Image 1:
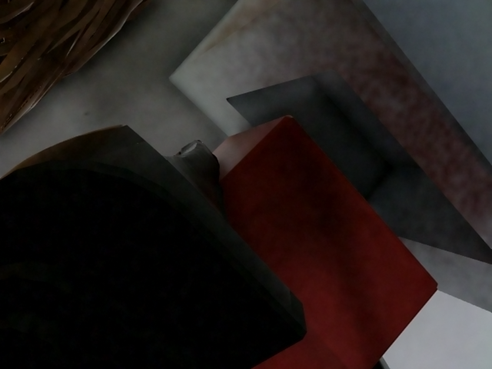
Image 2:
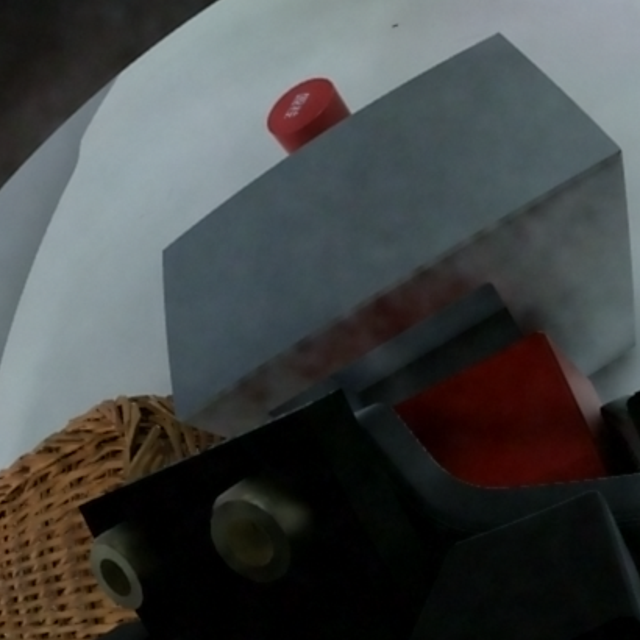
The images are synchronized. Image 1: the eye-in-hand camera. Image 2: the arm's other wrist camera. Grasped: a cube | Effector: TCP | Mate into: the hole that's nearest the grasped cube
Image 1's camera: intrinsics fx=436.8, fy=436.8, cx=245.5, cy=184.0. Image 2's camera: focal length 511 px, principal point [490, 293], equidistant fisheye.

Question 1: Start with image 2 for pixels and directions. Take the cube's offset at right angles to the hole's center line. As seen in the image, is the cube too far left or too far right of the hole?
Too far right

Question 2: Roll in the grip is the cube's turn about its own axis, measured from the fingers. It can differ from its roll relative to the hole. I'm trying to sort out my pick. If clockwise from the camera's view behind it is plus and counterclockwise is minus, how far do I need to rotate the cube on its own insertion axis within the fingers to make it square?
7°

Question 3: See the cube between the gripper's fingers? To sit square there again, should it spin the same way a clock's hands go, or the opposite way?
It should spin the same way as a clock's hands, by 7°.

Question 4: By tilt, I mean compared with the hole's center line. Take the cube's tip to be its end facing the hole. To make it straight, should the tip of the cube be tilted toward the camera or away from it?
The tip should be tilted 2° away from the camera.

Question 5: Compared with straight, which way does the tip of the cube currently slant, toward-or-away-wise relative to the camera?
Toward the camera

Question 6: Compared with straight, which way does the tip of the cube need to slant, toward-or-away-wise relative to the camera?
Away from the camera

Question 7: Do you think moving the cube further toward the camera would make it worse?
No

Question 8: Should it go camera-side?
Yes.

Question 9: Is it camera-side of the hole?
No.

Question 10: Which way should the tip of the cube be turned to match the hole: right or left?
Left

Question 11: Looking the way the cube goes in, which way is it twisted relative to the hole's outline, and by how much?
Counterclockwise, 7°

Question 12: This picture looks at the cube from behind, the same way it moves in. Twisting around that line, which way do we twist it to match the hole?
Clockwise.

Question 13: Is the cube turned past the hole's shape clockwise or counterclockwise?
counterclockwise
